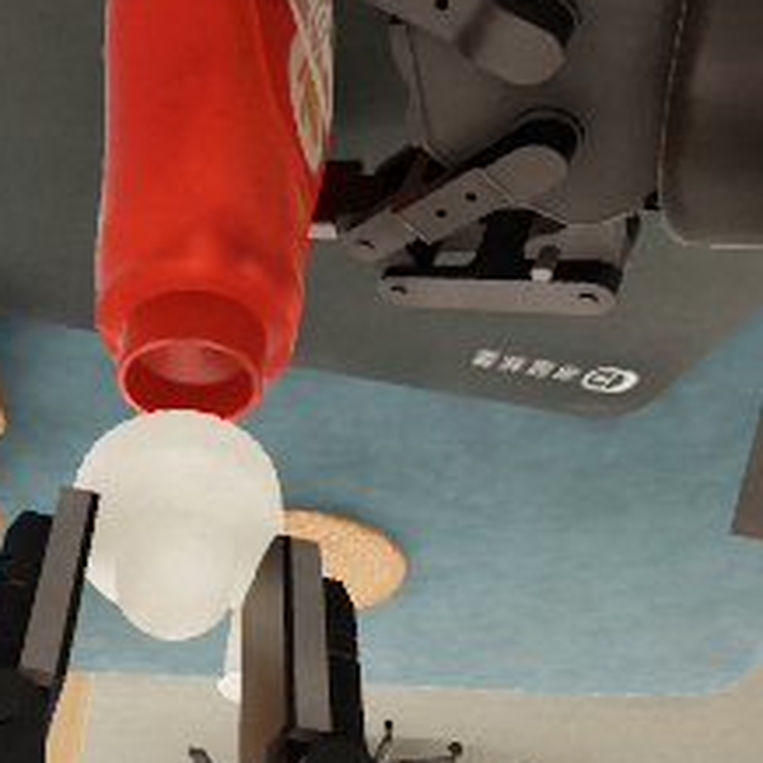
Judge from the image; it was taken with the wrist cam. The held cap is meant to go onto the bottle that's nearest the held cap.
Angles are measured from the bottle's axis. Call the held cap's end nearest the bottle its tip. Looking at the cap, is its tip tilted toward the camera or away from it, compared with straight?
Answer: away
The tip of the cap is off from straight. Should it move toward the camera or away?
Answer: toward
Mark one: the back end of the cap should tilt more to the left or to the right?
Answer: left
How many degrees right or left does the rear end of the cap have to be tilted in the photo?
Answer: 3° left.
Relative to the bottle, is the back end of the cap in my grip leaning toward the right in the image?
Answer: Yes
